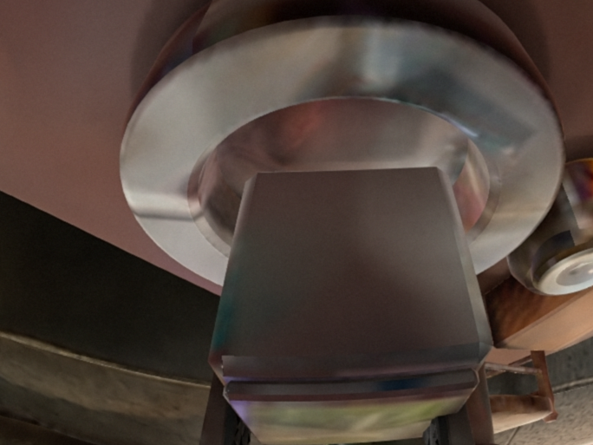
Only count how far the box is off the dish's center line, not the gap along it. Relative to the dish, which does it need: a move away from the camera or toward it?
away

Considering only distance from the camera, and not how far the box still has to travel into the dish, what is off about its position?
It is too close to the camera

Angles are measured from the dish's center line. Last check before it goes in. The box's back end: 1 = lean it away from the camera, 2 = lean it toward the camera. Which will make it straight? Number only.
1
